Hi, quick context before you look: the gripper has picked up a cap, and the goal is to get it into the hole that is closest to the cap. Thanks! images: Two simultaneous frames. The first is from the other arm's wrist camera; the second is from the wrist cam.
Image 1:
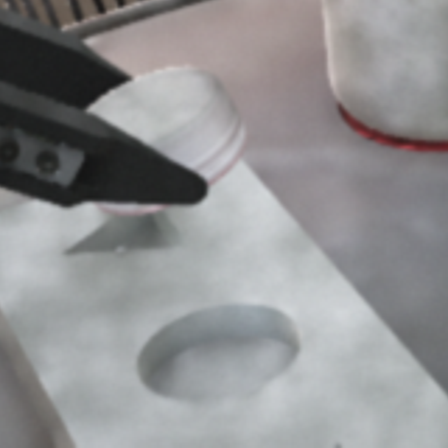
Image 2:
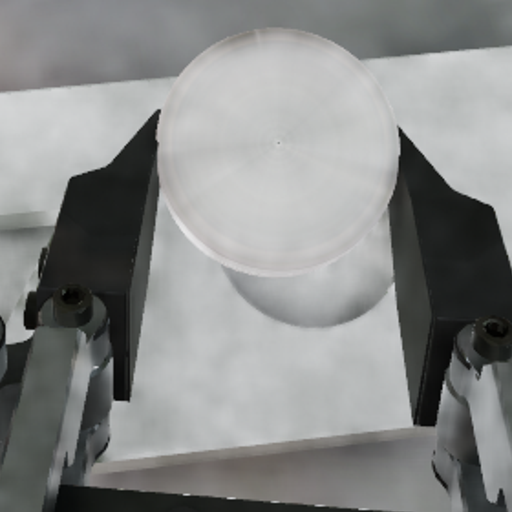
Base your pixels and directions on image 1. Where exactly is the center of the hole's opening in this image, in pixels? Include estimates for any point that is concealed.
(219, 350)
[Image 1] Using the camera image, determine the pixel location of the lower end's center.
(170, 165)
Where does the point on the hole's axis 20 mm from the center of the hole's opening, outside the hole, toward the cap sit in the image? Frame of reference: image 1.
(209, 289)
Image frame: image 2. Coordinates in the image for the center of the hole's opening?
(308, 230)
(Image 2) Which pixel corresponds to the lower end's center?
(272, 158)
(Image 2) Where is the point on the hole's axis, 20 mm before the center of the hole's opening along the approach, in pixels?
(319, 202)
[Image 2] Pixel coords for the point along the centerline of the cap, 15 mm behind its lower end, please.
(277, 146)
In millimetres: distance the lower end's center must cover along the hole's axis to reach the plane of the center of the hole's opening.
52 mm
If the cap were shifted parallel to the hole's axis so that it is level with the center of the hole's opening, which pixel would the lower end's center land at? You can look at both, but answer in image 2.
(254, 241)
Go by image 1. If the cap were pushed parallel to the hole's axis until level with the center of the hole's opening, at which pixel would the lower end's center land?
(199, 329)
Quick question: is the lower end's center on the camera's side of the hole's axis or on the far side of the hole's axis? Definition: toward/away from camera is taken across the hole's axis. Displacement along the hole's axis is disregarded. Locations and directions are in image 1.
Far side
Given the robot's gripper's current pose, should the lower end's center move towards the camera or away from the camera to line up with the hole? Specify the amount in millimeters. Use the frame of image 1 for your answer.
Towards, 12 mm
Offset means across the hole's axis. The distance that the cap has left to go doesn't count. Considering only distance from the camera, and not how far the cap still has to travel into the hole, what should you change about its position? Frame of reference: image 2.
Move it farther from the camera
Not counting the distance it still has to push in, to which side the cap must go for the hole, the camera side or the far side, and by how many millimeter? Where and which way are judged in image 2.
To the far side, 6 mm.
